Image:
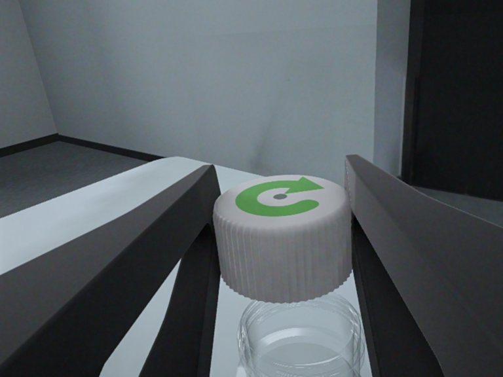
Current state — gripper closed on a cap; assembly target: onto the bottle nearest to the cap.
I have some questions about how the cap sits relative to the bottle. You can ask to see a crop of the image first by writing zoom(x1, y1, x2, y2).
zoom(60, 67, 370, 377)
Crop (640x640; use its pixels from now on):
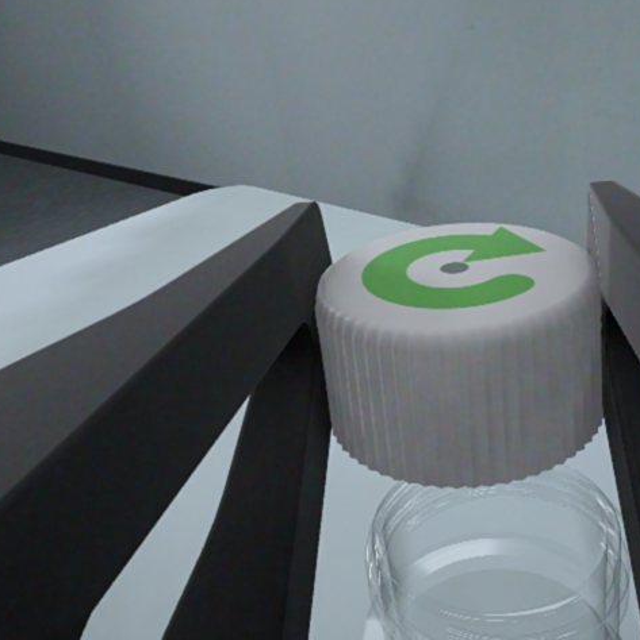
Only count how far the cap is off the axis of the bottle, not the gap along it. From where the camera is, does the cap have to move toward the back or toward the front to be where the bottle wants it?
front
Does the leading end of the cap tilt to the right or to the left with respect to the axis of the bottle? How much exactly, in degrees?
right, 0.3°
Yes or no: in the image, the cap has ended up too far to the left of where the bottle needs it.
Yes
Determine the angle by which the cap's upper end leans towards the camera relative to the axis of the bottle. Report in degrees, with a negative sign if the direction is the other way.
-2.0
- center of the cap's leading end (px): [465, 402]
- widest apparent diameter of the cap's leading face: 275 px
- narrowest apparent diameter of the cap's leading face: 150 px
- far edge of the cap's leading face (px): [462, 338]
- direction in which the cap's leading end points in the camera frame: [0.10, 0.93, 0.36]
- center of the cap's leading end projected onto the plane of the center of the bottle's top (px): [470, 473]
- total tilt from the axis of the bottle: 2.0°
